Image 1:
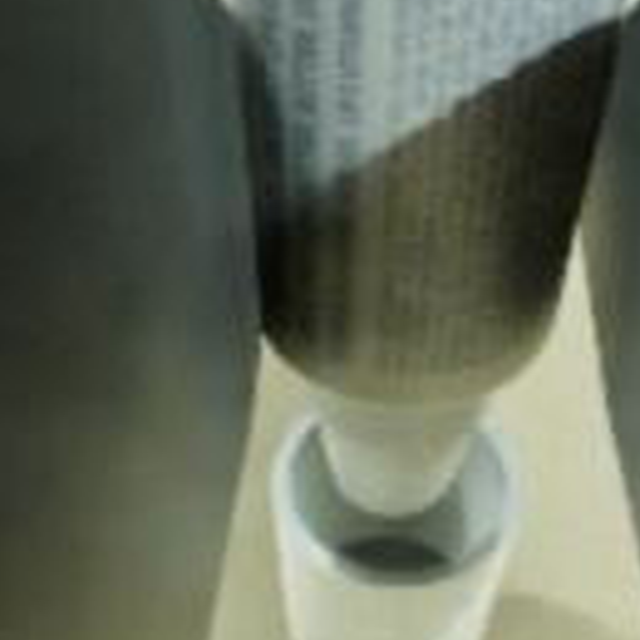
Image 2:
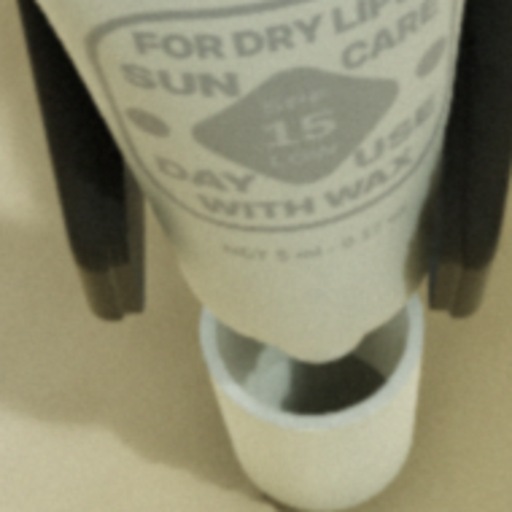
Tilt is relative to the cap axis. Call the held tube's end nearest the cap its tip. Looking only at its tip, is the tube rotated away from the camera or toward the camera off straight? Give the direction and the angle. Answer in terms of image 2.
Away from the camera, 4°
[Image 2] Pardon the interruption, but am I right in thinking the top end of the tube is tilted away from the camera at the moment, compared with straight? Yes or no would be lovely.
No
